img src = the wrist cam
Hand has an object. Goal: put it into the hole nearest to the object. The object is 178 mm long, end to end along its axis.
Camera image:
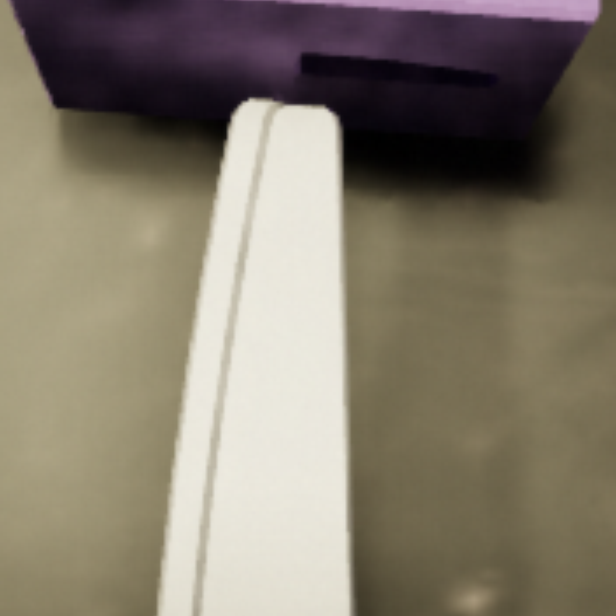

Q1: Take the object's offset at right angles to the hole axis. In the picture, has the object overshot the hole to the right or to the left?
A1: It has overshot to the left.
